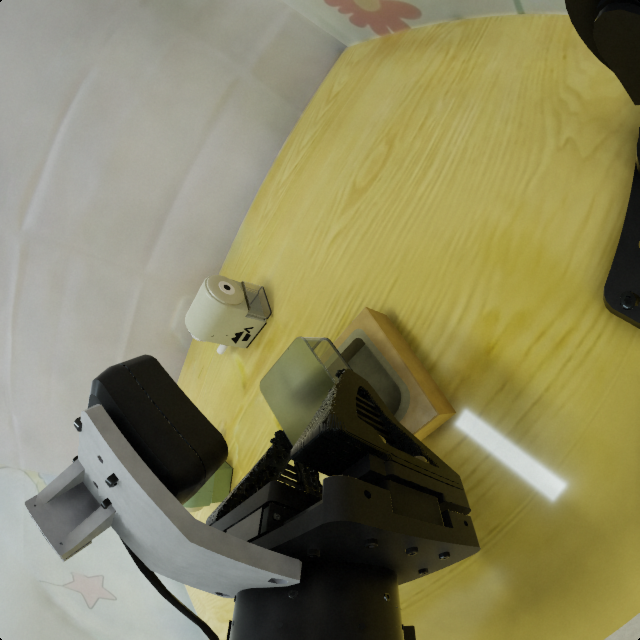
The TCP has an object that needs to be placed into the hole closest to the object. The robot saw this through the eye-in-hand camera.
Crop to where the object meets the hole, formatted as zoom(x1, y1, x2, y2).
zoom(230, 280, 450, 500)
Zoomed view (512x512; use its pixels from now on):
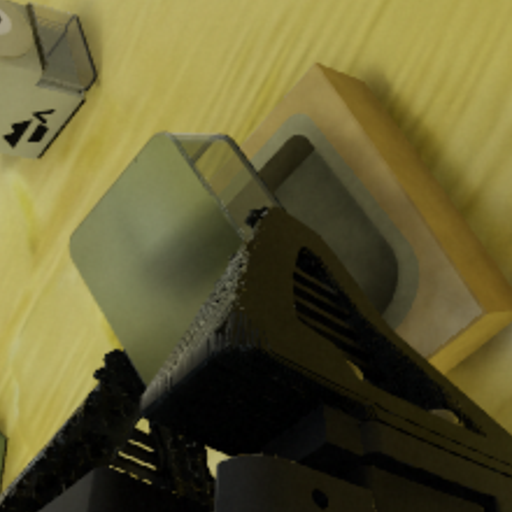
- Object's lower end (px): (228, 271)
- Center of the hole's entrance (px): (292, 260)
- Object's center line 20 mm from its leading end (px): (178, 283)
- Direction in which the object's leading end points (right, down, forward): [0.61, 0.06, 0.79]
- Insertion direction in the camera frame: [0.72, 0.21, 0.66]
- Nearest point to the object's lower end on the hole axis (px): (230, 255)
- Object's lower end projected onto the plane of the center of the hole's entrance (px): (291, 274)
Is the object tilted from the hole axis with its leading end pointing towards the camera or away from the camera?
Away
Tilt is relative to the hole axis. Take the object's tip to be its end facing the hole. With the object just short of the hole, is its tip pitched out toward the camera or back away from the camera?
Back away from the camera
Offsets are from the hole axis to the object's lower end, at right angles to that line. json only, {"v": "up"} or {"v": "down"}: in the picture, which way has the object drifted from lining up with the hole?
{"v": "down"}
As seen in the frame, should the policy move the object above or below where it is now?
Above
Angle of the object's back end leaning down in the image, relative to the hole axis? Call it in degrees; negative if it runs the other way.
10
